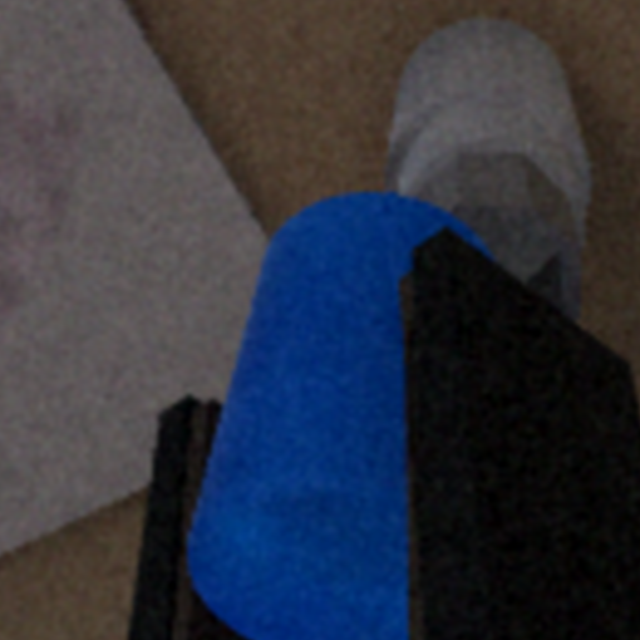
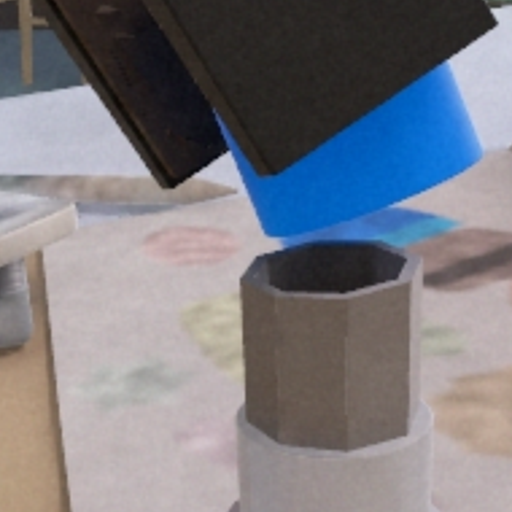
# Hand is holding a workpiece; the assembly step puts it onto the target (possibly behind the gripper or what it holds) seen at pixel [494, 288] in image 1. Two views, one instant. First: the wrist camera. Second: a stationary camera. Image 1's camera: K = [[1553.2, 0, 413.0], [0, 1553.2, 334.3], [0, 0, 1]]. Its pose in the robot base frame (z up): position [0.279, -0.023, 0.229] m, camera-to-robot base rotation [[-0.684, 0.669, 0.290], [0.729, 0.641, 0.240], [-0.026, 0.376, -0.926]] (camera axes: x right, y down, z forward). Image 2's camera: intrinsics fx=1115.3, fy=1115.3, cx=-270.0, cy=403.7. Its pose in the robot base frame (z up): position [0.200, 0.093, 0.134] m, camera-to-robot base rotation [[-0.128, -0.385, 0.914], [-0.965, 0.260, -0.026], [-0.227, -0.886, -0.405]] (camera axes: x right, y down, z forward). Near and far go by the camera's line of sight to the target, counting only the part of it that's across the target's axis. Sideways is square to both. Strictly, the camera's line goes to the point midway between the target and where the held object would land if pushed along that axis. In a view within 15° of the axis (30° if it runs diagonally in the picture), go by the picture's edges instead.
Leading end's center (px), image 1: (382, 287)
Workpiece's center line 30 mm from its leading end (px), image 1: (341, 517)
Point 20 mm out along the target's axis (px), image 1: (499, 365)
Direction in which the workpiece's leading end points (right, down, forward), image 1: [0.10, -0.67, 0.74]
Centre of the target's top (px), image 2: (329, 267)
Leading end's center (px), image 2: (369, 196)
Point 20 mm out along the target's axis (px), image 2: (327, 96)
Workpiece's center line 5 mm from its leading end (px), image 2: (354, 157)
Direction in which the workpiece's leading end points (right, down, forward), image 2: [0.43, 0.90, 0.11]
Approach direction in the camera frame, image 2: [0.23, 0.89, 0.41]
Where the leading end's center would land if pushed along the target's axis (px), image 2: (369, 233)
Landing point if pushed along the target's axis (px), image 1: (384, 271)
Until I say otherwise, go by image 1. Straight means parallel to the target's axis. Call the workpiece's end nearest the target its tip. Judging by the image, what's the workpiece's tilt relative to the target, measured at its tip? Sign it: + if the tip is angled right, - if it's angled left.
4°
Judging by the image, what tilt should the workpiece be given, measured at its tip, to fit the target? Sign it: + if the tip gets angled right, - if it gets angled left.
-4°
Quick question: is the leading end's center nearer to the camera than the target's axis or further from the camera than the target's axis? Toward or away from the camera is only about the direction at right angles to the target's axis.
Nearer
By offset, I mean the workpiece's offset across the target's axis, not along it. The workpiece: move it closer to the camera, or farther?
Farther
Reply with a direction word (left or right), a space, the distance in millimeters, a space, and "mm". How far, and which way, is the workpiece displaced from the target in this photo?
left 11 mm
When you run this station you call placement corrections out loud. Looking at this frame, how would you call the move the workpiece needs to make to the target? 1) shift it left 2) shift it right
2
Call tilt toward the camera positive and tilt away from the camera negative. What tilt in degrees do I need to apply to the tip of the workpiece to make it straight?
-20°
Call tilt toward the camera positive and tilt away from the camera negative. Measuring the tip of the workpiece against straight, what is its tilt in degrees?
+20°
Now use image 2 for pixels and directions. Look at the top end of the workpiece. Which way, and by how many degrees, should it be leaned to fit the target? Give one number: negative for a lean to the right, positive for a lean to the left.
-19°
